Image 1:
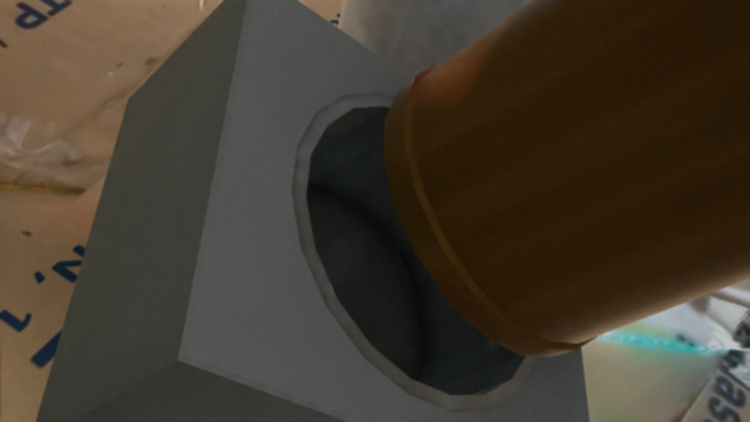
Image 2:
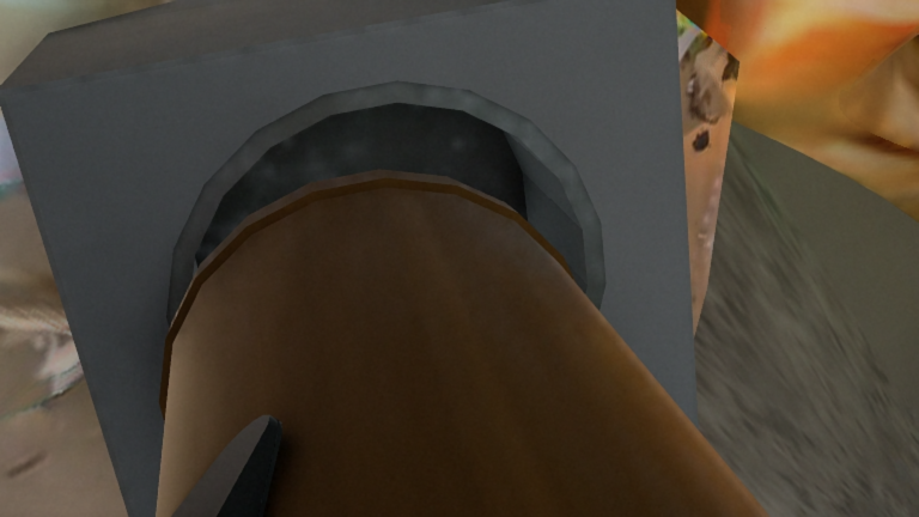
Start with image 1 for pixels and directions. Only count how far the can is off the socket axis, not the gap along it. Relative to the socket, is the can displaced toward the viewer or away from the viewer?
Away from the viewer
